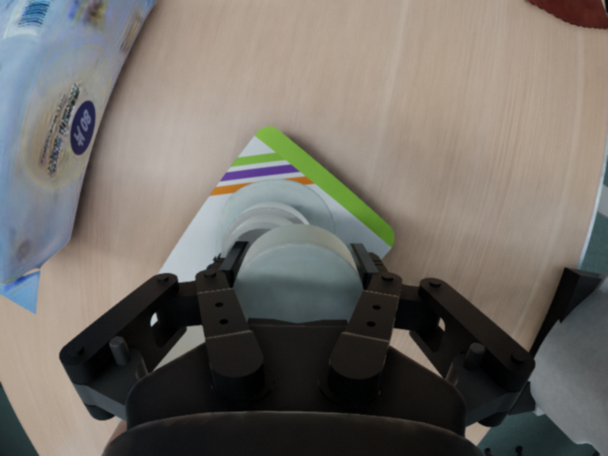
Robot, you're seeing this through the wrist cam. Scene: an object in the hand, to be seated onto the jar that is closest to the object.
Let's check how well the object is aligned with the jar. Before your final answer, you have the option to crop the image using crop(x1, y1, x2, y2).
crop(130, 100, 420, 390)
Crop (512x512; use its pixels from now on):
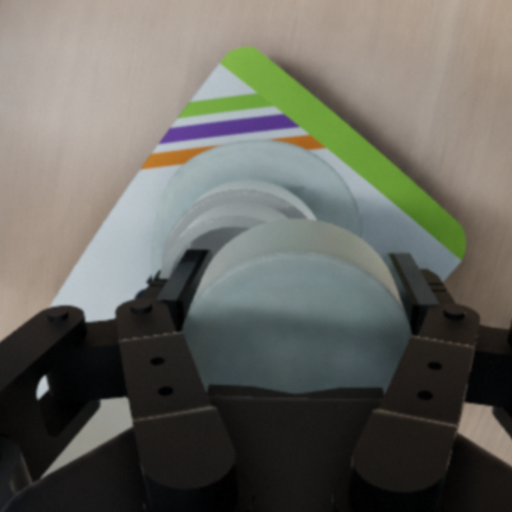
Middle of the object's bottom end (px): [297, 315]
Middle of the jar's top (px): [236, 295]
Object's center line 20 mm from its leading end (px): [296, 356]
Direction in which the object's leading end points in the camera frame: [-0.01, -0.32, 0.95]
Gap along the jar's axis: 5 mm
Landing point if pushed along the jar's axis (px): [297, 307]

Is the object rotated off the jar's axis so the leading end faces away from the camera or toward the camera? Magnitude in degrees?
Toward, 5°

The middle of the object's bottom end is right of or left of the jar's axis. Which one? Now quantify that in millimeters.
Right, 17 mm

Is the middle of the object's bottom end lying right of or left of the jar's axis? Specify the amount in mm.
Right, 17 mm

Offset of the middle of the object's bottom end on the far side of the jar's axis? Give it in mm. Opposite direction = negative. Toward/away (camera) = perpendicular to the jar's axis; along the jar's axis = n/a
1
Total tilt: 5°
